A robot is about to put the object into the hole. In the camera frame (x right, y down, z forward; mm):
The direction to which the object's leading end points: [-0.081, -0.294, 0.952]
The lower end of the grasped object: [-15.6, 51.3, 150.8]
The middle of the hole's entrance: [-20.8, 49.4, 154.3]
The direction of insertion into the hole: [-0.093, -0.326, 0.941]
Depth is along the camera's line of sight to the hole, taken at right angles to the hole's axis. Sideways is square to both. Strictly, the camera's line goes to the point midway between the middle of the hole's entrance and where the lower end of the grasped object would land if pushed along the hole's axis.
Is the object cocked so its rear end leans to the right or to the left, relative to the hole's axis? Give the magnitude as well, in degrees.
left, 1 deg
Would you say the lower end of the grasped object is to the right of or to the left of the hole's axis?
right
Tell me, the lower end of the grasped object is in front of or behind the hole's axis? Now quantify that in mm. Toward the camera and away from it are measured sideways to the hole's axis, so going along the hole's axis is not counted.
behind, 0.4 mm
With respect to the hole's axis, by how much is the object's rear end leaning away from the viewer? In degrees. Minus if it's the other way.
-2
